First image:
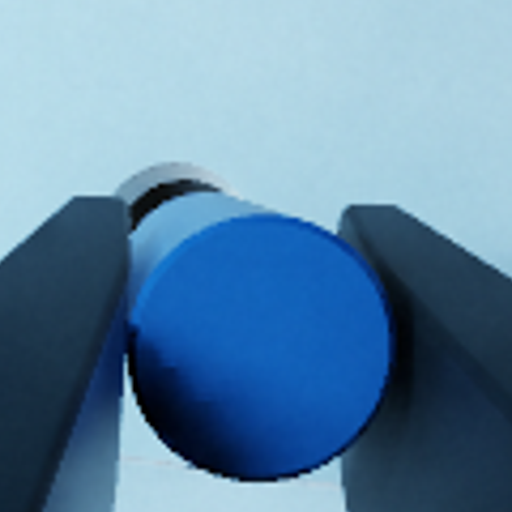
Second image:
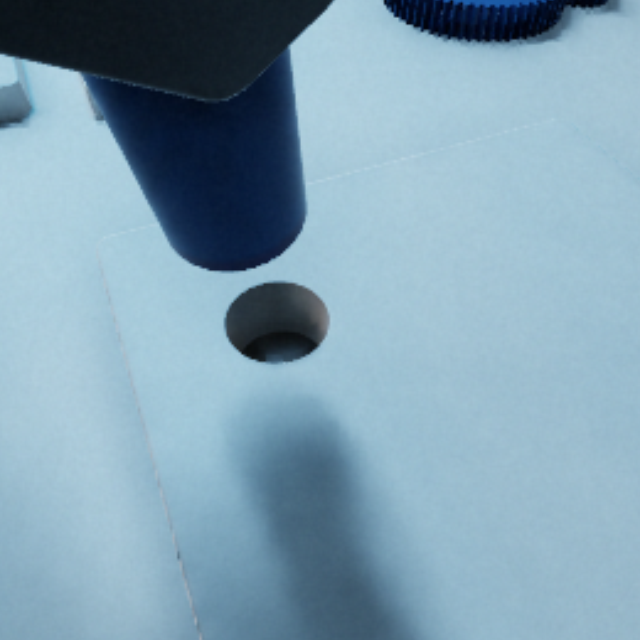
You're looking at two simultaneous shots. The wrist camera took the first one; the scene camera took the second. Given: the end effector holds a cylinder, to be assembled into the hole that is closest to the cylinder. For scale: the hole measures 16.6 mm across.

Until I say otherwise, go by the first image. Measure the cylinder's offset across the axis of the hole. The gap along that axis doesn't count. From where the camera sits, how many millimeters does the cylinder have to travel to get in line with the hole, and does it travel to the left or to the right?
5.0 mm, to the left
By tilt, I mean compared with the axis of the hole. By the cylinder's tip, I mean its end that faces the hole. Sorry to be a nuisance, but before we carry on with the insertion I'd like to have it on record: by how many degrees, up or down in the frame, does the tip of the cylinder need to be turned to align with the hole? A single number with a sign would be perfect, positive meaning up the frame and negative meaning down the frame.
-9°
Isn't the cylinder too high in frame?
No
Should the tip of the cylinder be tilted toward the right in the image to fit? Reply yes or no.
yes
